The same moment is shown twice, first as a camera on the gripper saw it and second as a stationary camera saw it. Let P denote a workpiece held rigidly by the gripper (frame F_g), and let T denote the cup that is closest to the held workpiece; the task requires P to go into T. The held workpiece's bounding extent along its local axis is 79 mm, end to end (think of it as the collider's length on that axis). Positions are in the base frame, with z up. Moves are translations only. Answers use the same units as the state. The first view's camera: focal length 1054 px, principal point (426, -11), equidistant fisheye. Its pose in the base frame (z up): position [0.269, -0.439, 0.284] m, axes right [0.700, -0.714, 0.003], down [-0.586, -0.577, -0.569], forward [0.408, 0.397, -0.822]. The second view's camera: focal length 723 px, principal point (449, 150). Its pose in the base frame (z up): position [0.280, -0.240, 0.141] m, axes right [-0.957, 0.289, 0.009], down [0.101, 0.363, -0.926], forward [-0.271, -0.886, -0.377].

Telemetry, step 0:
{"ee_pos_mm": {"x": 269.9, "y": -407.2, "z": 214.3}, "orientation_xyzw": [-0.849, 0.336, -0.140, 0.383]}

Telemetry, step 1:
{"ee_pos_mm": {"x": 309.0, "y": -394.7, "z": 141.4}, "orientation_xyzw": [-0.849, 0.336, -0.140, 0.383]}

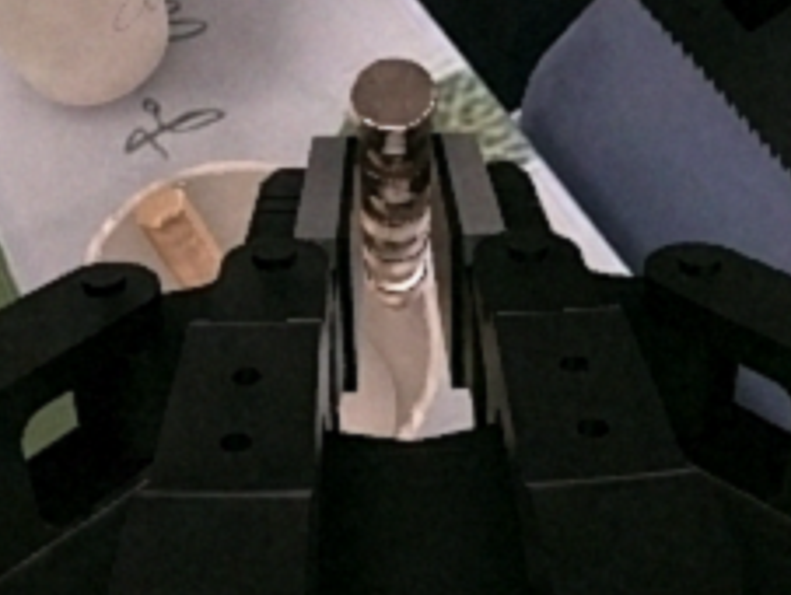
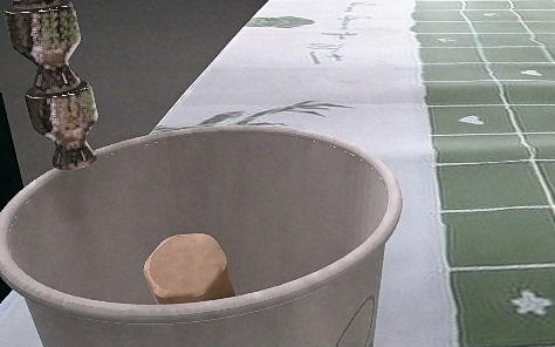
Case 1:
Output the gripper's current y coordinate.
-394.7 mm
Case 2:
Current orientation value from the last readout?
[-0.849, 0.336, -0.140, 0.383]
